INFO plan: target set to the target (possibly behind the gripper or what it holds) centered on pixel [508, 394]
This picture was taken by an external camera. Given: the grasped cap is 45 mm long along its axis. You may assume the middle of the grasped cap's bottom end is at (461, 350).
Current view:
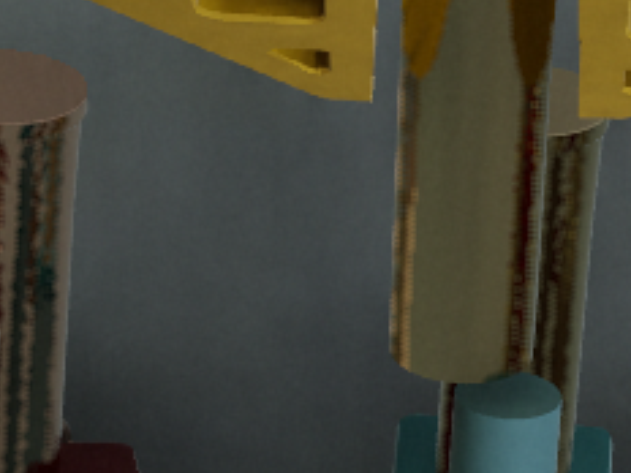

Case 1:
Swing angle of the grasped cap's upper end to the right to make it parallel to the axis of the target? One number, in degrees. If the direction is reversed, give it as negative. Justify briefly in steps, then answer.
Leading end at (461, 350)
30 mm back along its center line: (477, 37)
If it were straight, that would be at (484, 36)
The difference has a component of 7.2 px to the left
At about 11.77 px/mm, that's 7.2 / 11.77 = 0.6 mm
Its upper end leans asin(0.6 / 30) = 1° that way, so its leading end points to the right
Final answer: +1

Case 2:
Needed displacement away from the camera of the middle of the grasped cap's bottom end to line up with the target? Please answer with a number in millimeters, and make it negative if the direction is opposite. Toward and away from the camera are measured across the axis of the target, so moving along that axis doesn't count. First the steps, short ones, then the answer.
Leading end at (461, 350), target at (508, 394)
Gap along the axis ≈ 1.8 mm
Pushed straight on, it lands at (460, 369)
Its miss has a component of 22.0 px further from the camera
Scale that way ≈ 5.21 px/mm
Offset = 22.0 / 5.21 = 4.2 mm
Final answer: -4.2

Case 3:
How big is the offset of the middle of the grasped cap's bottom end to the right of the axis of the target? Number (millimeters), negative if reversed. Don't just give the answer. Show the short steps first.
Leading end at (461, 350), target at (508, 394)
Gap along the axis ≈ 1.8 mm
Pushed straight on, it lands at (460, 369)
Its miss has a component of 50.1 px to the left
Scale that way ≈ 11.56 px/mm
Offset = 50.1 / 11.56 = 4.3 mm
Final answer: -4.3

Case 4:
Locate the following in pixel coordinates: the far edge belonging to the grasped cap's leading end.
(464, 317)

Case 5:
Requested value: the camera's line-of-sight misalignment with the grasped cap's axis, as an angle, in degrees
63

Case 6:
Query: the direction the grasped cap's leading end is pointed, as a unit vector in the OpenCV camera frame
[-0.07, 0.89, 0.46]
